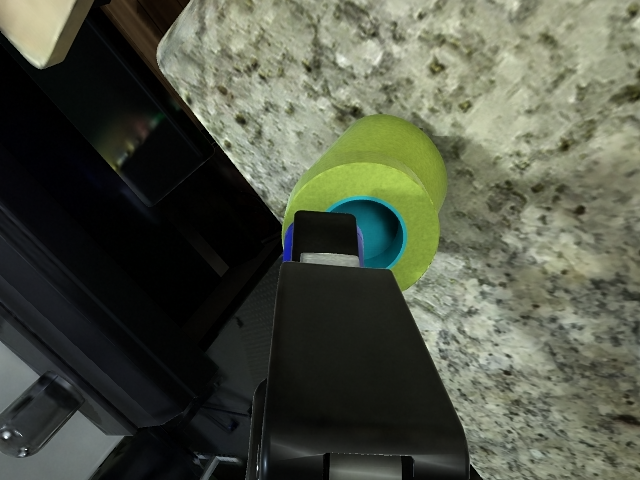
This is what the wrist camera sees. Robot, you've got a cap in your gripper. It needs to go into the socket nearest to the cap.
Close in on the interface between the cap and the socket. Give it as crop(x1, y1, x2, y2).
crop(200, 90, 470, 360)
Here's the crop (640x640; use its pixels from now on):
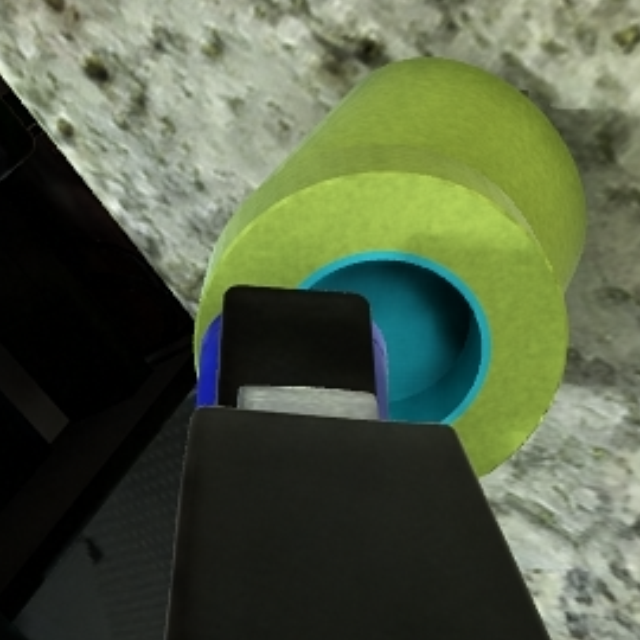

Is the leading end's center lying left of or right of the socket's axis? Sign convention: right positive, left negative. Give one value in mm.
-14.7

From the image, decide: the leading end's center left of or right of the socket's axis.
left
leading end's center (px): (293, 356)
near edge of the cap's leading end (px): (285, 288)
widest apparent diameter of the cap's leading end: 186 px
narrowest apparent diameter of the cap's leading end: 127 px

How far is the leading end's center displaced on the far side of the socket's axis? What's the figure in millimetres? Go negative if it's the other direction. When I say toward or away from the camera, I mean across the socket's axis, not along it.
-4.7

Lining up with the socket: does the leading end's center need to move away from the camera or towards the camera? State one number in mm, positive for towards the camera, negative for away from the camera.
-4.7
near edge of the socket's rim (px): (376, 259)
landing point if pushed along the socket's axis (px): (294, 335)
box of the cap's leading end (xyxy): [201, 288, 386, 415]
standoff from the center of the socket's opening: 8.0 mm
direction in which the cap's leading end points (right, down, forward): [0.02, -0.73, 0.68]
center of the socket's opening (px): (380, 354)

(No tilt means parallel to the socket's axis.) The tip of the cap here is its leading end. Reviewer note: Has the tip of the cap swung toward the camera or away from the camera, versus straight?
The tip has swung 20.0° toward the camera.
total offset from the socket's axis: 15.4 mm
